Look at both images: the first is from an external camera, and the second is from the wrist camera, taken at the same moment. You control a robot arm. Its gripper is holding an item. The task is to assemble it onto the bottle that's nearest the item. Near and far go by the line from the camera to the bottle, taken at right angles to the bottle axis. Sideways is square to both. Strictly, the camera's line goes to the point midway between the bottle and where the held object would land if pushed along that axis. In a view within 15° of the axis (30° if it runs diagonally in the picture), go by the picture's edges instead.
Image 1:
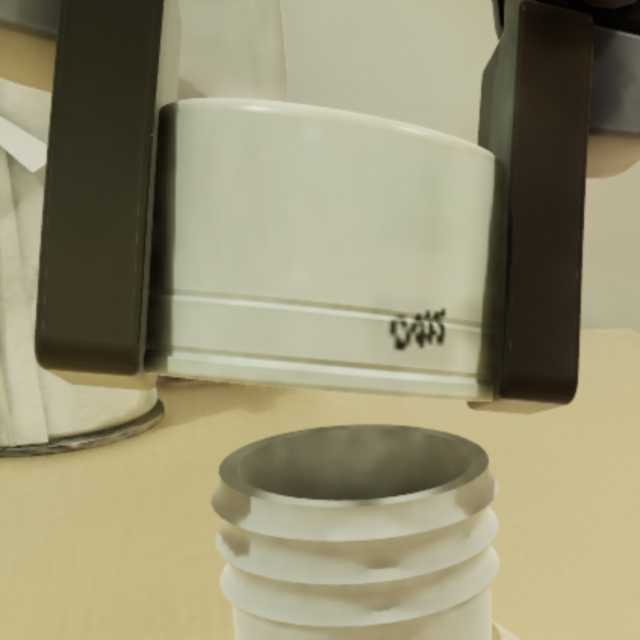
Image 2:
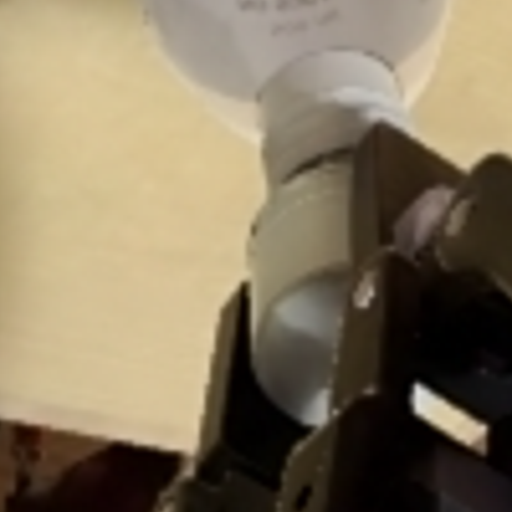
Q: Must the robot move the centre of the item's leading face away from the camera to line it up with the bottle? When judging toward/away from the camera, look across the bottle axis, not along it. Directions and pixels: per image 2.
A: no

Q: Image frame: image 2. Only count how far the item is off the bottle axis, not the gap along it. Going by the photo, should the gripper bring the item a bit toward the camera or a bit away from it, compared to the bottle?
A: A bit toward the camera, 1.7 mm.
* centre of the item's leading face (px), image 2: (347, 245)

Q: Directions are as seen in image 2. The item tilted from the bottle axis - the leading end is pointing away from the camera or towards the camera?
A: away

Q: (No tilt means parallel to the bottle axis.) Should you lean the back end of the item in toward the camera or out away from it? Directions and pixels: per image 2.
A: away
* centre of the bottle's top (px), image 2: (350, 197)
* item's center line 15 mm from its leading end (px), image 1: (333, 228)
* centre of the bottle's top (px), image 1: (358, 461)
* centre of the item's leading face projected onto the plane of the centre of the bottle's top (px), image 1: (329, 462)
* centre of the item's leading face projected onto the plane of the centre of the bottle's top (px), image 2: (339, 206)
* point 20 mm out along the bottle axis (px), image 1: (346, 257)
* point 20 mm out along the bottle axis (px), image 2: (374, 303)
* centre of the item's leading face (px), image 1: (324, 386)

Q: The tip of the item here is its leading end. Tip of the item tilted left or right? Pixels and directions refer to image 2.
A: Right

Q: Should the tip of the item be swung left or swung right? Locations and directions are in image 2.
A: It should be swung left.

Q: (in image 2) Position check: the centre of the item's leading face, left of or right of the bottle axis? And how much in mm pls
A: 2.1 mm left

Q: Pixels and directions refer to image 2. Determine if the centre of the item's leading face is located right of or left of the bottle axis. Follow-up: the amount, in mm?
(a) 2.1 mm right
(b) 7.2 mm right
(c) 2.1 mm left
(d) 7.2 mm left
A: c

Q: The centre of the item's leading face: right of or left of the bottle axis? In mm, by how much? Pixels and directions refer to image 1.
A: 2.7 mm left
